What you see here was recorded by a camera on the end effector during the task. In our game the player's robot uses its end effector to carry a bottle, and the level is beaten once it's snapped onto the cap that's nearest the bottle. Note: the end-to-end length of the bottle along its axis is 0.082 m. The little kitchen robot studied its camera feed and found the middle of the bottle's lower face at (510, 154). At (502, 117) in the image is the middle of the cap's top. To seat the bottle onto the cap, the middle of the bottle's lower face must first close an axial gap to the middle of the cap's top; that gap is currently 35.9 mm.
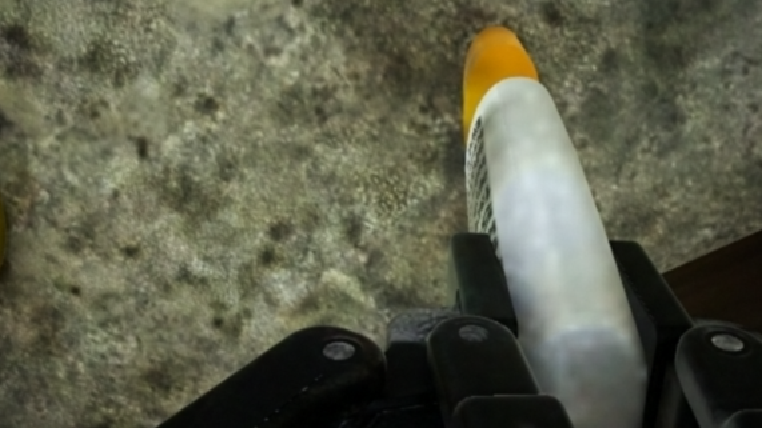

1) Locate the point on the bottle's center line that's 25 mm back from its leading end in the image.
(524, 216)
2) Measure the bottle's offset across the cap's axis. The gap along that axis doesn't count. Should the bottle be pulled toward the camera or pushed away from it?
pushed
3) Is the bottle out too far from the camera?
No
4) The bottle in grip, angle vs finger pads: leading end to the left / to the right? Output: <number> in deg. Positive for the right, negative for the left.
0
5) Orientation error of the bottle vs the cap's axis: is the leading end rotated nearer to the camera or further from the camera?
Nearer
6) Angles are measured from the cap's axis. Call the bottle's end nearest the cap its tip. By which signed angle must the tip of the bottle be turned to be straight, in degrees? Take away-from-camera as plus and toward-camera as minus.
+13°
